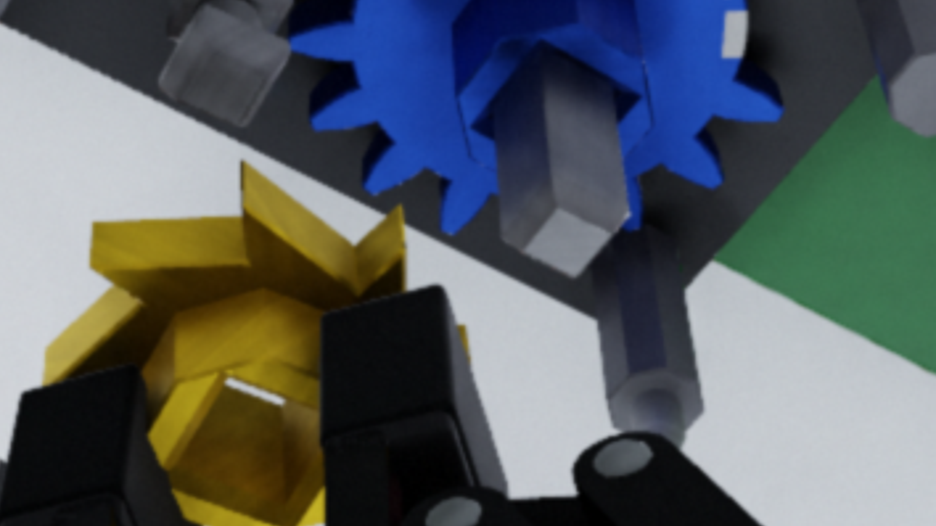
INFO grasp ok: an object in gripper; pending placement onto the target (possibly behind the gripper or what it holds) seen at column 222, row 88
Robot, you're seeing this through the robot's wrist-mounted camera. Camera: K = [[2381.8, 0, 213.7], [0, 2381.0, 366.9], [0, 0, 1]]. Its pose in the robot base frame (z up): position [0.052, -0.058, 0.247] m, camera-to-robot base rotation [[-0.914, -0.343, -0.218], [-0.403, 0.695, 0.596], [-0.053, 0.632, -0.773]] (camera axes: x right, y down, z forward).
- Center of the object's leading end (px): (255, 334)
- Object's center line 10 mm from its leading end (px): (256, 418)
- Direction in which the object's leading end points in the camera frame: [0.00, -0.61, 0.79]
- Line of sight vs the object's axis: 37.0 deg
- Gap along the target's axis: 19.3 mm
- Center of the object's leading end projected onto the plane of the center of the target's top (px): (264, 186)
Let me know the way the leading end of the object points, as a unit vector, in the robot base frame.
[0.04, 0.05, -1.00]
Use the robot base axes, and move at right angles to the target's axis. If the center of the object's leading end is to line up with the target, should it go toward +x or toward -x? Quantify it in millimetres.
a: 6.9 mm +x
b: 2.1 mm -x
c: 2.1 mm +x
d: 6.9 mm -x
a
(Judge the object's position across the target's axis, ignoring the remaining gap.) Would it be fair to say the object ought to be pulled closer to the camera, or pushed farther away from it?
pulled
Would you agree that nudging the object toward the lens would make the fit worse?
No
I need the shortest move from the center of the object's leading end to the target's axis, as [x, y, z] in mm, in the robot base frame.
[6.9, -7.1, 0.0]
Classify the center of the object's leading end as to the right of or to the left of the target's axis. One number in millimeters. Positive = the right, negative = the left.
4.0
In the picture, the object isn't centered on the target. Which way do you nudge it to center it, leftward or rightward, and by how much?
Leftward, 4.0 mm
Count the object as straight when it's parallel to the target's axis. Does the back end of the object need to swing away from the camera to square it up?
Yes
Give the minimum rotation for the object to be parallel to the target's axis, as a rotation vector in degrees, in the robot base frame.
[-3, 2, 0]
